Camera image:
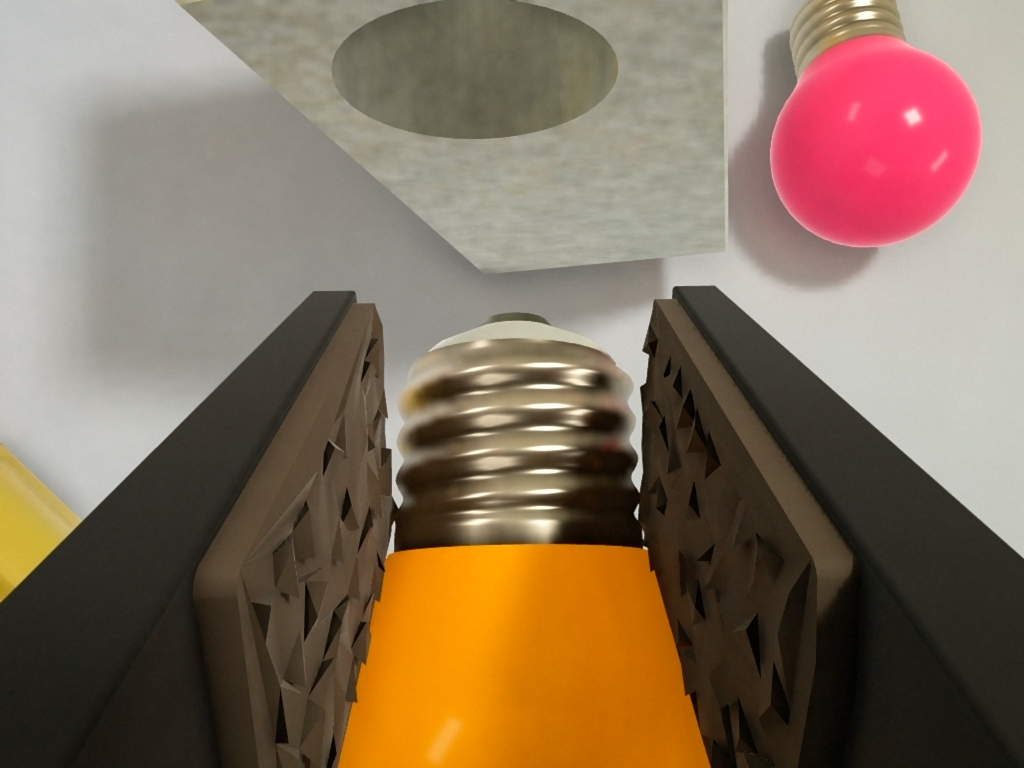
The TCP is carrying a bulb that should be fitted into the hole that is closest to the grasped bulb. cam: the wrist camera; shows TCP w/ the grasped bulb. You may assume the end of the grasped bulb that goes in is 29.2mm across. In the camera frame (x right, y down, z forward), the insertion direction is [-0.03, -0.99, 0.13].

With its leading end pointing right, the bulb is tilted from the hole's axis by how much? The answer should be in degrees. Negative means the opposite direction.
1
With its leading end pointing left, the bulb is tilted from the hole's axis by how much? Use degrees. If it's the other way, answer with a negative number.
-1
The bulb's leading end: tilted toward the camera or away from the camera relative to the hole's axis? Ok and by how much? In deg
Away, 8°
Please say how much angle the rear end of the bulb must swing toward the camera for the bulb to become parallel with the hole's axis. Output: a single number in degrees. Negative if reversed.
-8
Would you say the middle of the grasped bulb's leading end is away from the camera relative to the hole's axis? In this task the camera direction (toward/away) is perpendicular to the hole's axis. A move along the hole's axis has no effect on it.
No
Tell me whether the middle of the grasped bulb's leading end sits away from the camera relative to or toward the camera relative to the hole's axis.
Toward
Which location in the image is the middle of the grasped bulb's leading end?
[514, 318]
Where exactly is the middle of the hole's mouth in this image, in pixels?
[475, 80]
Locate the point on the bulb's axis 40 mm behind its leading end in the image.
[521, 713]
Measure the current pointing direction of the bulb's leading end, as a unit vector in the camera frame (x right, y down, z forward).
[-0.01, -0.97, 0.26]
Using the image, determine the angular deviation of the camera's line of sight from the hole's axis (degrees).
63°
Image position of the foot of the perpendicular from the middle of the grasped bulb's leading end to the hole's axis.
[482, 329]
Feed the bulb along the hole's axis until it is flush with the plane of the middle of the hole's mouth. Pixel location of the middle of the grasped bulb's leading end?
[507, 53]
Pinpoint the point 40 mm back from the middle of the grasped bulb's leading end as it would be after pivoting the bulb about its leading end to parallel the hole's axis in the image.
[526, 703]
